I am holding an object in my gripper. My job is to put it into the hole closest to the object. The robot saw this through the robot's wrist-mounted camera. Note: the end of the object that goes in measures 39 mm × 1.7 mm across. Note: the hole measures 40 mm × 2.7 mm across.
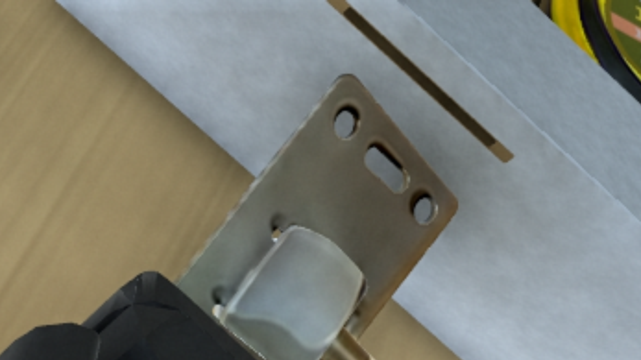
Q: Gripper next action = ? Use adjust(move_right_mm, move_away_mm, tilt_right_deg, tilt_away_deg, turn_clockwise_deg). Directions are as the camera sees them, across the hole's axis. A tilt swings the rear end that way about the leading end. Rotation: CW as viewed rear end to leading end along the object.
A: adjust(-4.3, 2.3, 3, -26, -22)
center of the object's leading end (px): (406, 136)
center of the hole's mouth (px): (420, 77)
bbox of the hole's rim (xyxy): [342, 5, 497, 147]
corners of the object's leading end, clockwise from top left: (345, 68), (350, 68), (463, 199), (458, 198)
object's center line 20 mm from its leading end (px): (342, 219)
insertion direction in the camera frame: [0.53, -0.69, 0.49]
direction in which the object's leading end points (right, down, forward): [0.62, -0.79, 0.05]
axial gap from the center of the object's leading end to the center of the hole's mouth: 17.7 mm
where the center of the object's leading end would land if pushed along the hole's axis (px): (443, 82)
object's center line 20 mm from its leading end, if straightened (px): (361, 203)
